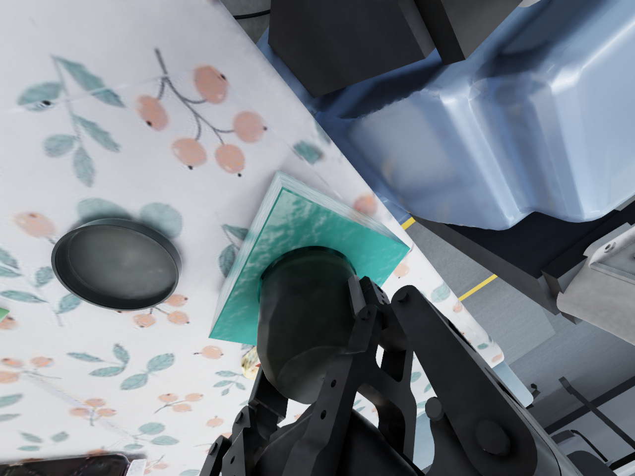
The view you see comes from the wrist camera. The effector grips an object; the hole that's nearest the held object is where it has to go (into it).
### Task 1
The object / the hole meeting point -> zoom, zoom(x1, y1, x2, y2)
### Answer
zoom(210, 170, 450, 410)
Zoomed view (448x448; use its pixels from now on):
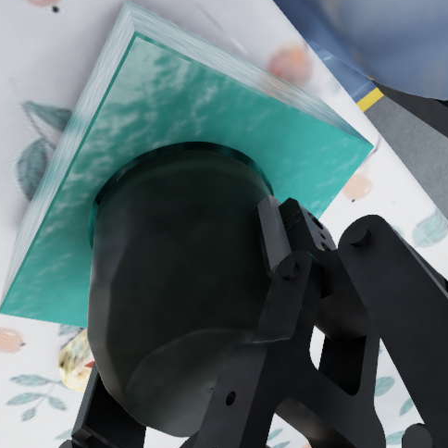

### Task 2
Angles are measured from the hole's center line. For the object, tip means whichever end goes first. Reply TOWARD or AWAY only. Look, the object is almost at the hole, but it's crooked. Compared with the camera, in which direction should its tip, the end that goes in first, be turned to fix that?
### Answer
TOWARD

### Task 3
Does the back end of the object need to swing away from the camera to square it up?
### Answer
Yes

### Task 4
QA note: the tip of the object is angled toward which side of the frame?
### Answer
Right

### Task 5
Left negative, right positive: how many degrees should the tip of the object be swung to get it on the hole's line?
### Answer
-4.4°

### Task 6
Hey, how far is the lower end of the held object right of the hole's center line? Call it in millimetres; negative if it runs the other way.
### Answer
0

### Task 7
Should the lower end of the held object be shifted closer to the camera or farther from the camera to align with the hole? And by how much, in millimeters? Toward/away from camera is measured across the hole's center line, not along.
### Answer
0 mm
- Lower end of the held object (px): (187, 230)
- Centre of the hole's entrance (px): (185, 223)
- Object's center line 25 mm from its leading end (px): (194, 273)
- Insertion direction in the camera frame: [-0.21, -0.46, 0.86]
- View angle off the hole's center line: 42.1 degrees
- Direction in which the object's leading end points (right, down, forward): [-0.12, -0.43, 0.90]
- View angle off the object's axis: 39.4 degrees
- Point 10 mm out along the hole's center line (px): (189, 239)
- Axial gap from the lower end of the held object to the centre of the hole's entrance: 5 mm
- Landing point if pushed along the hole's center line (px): (185, 222)
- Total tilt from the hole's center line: 5.8 degrees
